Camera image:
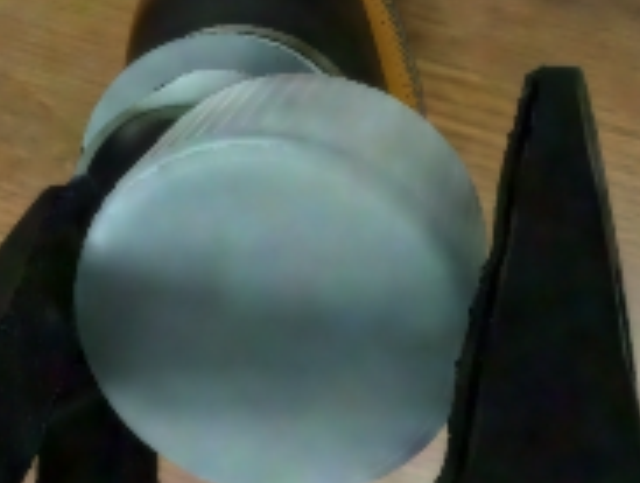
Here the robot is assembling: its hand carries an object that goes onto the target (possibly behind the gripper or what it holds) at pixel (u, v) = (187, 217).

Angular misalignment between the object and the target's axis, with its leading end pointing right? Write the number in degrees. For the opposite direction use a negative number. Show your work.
Leading end at [307, 247]
10 mm back along its center line: [283, 297]
If it were straight, that would be at [290, 282]
The difference has a component of 7.7 px left
At about 13.25 px/mm, that's 7.7 / 13.25 = 0.6 mm
Its tail end leans asin(0.6 / 10) = 3° that way, so its leading end points right
Final answer: 3
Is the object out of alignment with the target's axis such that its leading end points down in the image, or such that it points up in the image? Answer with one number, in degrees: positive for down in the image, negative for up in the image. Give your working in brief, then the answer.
Leading end at [307, 247]
10 mm back along its center line: [283, 297]
If it were straight, that would be at [290, 282]
The difference has a component of 15.0 px down in the image
At about 12.61 px/mm, that's 15.0 / 12.61 = 1.2 mm
Its tail end leans asin(1.2 / 10) = 7° that way, so its leading end points up in the image
Final answer: -7
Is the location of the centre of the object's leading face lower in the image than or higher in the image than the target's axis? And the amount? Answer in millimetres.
Lower, 0.9 mm
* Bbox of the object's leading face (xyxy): [135, 72, 487, 402]
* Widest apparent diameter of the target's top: 250 px
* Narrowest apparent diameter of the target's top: 232 px
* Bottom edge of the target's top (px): [188, 336]
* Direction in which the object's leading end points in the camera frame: [0.24, -0.19, 0.95]
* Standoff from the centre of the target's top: 4.3 mm
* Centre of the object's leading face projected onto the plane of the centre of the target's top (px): [313, 233]
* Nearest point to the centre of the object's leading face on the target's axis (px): [176, 230]
